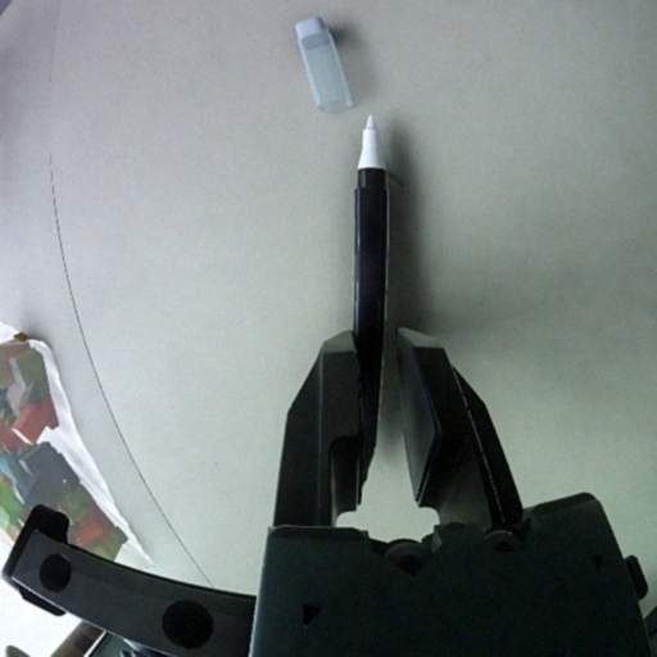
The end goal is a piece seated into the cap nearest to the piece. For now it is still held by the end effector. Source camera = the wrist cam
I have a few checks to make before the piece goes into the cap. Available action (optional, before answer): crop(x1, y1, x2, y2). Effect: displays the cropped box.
crop(300, 60, 460, 220)
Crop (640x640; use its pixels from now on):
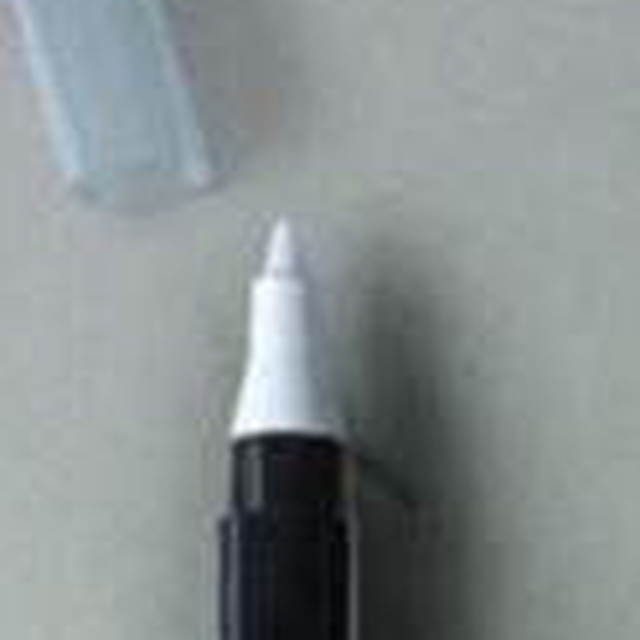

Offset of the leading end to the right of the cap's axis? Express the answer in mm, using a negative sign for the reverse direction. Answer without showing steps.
9.6

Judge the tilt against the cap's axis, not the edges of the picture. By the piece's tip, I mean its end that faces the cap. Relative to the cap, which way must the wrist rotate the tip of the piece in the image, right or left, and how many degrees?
Left, 14 degrees

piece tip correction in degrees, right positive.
-14

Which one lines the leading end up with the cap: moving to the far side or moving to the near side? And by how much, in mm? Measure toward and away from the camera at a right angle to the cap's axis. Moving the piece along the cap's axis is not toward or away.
far side, 2.3 mm

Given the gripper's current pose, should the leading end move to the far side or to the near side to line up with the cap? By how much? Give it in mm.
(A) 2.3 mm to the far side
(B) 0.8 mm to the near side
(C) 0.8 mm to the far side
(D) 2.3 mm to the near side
A

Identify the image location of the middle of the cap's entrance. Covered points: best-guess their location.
[141, 183]

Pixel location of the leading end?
[286, 219]

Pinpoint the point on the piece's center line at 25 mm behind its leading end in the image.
[288, 543]

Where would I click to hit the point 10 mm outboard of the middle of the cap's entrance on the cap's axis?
[173, 298]

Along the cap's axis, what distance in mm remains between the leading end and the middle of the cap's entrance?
6.5 mm

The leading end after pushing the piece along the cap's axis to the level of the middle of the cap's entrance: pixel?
[263, 143]

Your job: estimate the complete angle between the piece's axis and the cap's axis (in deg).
14 degrees
